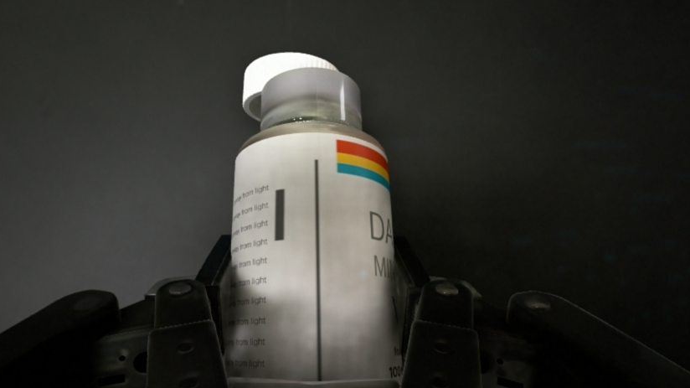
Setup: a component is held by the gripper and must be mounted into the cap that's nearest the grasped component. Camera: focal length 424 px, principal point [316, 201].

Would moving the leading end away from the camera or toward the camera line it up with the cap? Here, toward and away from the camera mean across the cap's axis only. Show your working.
Leading end at [310, 97], cap at [292, 110]
Gap along the axis ≈ 4.2 mm
Pushed straight in, it lands at [311, 86]
Its miss has a component of 24.6 px toward the camera
Scale that way ≈ 1.15 px/mm
Offset = 24.6 / 1.15 = 21.4 mm
Answer: away
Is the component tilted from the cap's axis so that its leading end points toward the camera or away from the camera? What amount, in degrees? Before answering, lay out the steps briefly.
If it were straight, the component would be seen about 65° from end-on
It's seen about 58° from end-on
Its rear end leans 65 - 58 = 7° toward the camera, so its leading end points away from the camera
Answer: 7 degrees away
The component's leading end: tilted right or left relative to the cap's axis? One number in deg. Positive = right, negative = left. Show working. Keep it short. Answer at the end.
Leading end at [310, 97]
50 mm back along its center line: [312, 234]
If it were straight, that would be at [307, 238]
The difference has a component of 4.4 px right
At about 3.09 px/mm, that's 4.4 / 3.09 = 1.4 mm
Its rear end leans asin(1.4 / 50) = 2° that way, so its leading end points left
Answer: -2
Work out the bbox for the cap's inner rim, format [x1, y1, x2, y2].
[249, 90, 335, 126]
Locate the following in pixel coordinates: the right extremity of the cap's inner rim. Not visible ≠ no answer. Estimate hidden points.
[335, 111]
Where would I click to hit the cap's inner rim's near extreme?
[292, 90]
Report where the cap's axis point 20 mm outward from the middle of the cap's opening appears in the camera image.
[290, 157]
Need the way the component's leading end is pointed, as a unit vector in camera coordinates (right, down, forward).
[-0.01, -0.95, 0.31]
